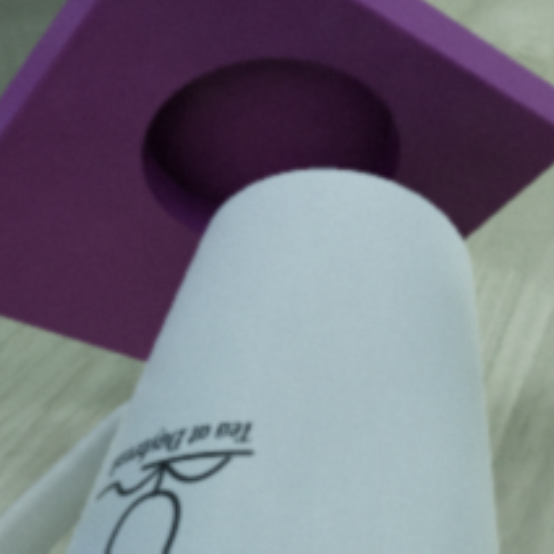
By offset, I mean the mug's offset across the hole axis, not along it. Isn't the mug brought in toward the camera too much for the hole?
No

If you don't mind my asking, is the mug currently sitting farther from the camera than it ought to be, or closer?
farther

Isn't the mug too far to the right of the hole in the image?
Yes

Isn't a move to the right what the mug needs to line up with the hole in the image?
No

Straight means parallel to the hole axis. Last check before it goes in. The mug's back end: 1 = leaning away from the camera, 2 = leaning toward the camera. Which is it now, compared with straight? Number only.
2

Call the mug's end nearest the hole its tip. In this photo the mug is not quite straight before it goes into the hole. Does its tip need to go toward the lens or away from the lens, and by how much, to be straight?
Toward the lens, 4°

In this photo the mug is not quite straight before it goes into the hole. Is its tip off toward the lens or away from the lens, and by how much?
Away from the lens, 4°

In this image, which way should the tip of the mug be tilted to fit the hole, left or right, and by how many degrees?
Left, 13 degrees

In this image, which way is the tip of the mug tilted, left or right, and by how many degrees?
Right, 13 degrees

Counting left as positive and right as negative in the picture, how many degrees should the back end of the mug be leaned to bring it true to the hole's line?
-13°
